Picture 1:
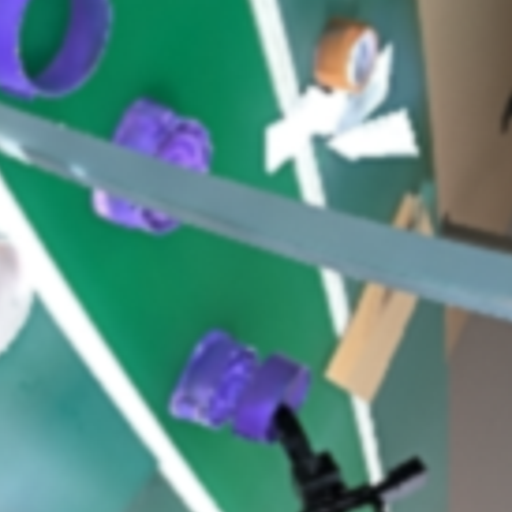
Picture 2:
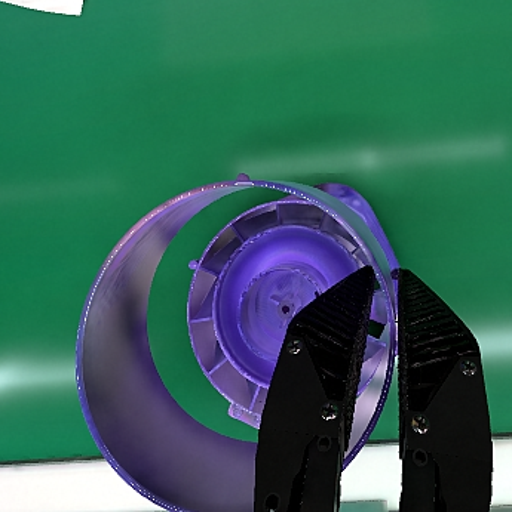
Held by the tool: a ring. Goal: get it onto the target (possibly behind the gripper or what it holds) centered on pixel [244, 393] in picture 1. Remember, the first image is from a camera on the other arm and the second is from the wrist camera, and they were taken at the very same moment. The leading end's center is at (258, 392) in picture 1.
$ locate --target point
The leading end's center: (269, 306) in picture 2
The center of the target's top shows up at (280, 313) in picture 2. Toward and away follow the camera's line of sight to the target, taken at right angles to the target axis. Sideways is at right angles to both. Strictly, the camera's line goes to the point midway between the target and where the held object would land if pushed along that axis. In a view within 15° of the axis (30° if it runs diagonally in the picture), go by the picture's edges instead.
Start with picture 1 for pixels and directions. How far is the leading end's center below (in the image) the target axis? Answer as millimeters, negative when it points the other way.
-8.0
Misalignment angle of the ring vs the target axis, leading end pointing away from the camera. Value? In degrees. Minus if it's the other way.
-4
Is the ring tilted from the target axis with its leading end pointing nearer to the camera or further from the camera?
Nearer
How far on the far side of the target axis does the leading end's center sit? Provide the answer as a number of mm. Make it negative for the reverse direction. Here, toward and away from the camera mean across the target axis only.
+2.0
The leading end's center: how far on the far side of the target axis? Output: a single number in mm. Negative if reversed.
+2.0
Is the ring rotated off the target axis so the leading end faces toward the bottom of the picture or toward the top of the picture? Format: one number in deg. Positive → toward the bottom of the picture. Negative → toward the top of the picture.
-1
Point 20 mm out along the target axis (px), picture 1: (256, 398)
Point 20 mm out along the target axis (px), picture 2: (269, 325)
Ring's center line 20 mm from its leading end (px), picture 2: (258, 317)
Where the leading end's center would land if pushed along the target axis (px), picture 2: (279, 298)
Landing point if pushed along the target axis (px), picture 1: (247, 388)
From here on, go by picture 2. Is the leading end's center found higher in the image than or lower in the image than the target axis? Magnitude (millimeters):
Higher, 8.1 mm
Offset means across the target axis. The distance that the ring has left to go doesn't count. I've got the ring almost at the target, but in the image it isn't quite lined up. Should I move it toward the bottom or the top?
bottom
